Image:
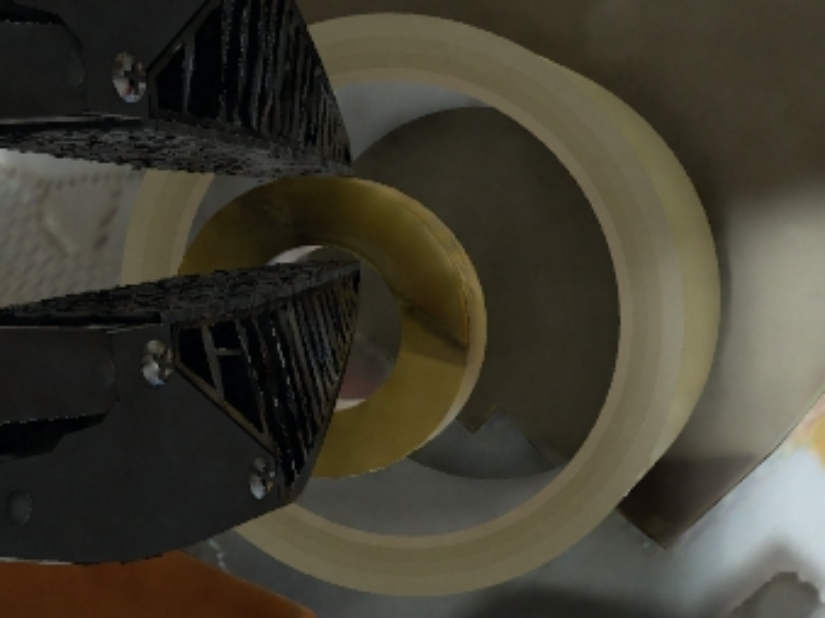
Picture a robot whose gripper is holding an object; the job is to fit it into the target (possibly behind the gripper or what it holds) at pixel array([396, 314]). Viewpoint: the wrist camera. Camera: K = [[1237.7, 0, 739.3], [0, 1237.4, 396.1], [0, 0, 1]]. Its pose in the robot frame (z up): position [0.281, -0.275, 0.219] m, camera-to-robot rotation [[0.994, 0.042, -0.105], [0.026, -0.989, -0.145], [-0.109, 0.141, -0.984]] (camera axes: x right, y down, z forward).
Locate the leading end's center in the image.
(345, 323)

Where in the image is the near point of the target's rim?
(616, 271)

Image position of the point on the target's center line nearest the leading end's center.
(386, 316)

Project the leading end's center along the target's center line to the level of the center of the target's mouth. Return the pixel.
(356, 321)

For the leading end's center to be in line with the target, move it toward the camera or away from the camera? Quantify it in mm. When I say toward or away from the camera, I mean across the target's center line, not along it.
7.0 mm toward

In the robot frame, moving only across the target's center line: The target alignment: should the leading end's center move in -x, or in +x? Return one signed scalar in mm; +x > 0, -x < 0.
6.9

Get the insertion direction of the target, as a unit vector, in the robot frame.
[0.00, 0.00, -1.00]

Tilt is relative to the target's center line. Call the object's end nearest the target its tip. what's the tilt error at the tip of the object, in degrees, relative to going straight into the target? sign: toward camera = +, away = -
-4°

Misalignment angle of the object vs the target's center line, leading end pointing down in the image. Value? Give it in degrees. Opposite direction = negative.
-1

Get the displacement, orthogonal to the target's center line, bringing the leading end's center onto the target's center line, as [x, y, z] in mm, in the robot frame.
[6.9, 1.3, 0.0]

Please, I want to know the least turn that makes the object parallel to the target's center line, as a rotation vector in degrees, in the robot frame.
[0, -4, 0]
